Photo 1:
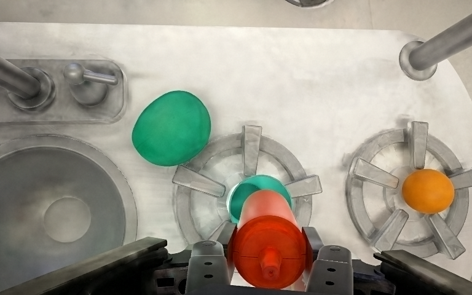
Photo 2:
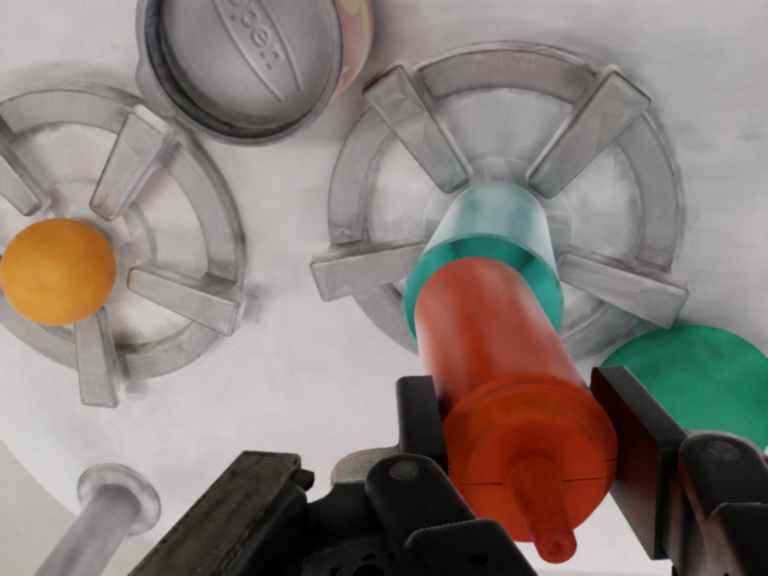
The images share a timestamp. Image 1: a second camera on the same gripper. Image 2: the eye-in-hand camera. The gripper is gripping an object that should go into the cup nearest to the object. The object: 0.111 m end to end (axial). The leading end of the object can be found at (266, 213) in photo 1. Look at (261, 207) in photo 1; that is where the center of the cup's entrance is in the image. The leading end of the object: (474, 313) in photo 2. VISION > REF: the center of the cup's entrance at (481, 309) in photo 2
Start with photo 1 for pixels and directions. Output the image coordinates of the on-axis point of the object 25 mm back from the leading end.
(266, 222)

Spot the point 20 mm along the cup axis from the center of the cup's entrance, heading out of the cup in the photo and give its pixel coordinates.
(267, 209)

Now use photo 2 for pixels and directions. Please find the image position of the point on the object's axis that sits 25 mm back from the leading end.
(485, 345)

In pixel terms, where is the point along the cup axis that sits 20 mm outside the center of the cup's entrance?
(476, 341)

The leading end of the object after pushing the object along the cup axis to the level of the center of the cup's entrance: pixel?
(477, 298)

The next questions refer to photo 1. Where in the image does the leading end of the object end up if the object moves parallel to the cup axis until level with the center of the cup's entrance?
(262, 212)

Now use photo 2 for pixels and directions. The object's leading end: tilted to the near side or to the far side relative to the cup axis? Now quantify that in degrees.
9.4 degrees to the far side

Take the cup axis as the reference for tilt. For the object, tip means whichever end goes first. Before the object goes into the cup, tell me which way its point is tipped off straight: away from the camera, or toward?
Away

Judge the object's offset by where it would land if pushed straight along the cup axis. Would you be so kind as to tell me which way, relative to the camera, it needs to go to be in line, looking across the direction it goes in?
Away from the camera

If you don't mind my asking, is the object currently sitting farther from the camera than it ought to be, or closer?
closer
